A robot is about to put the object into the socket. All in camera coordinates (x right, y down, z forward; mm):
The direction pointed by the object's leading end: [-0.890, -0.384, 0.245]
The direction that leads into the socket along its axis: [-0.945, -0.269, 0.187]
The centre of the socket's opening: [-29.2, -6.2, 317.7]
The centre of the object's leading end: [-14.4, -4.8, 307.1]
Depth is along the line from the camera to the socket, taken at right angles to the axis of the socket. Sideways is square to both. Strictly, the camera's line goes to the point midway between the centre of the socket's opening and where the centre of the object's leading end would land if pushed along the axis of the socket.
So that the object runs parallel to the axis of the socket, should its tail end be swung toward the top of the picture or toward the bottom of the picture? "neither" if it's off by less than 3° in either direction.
up

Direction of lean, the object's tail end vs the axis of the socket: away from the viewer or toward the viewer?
toward

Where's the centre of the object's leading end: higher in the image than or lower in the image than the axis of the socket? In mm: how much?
higher, 2.7 mm

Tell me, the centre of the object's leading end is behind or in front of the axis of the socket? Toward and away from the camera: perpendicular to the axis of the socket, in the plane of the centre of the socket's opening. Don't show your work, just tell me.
in front
